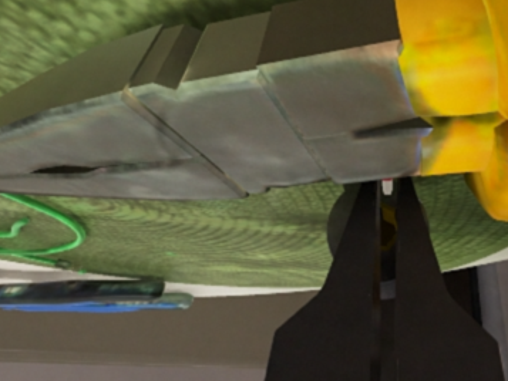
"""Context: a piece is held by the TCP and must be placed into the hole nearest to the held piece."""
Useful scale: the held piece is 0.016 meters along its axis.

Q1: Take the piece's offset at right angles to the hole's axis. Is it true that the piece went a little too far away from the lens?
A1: Yes
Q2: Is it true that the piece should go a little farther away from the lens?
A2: No
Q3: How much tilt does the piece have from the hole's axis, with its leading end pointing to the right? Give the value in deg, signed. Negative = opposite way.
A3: -2
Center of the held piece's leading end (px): (387, 191)
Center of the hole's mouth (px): (377, 225)
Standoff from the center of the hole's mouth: 2.4 mm
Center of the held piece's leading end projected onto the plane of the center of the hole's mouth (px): (387, 195)
